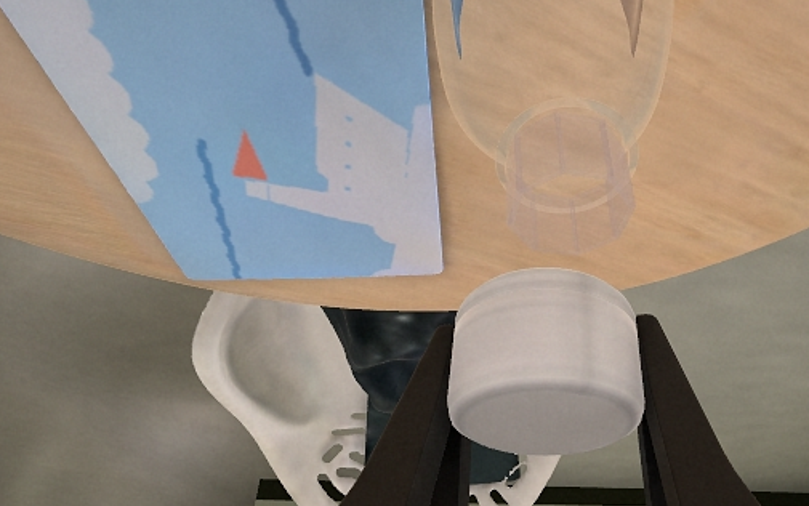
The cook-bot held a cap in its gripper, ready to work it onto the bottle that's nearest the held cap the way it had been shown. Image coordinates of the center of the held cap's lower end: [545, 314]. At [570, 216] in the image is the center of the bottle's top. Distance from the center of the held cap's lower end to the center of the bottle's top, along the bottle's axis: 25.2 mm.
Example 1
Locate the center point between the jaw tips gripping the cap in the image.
[548, 335]
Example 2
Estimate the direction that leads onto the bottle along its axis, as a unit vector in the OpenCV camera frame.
[-0.06, -0.84, 0.55]
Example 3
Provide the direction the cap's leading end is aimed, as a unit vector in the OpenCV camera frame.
[0.00, -0.84, 0.55]
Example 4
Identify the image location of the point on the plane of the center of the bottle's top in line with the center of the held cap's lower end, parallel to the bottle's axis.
[538, 212]
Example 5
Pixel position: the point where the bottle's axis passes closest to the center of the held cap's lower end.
[581, 317]
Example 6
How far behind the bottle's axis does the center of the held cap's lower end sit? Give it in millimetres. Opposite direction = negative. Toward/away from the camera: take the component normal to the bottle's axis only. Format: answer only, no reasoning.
-2
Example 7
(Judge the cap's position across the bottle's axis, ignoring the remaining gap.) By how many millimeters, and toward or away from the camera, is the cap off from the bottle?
2 mm toward the camera.
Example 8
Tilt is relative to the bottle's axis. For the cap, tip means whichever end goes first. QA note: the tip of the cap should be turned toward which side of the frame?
Left
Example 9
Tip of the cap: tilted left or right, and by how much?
Right by 3°
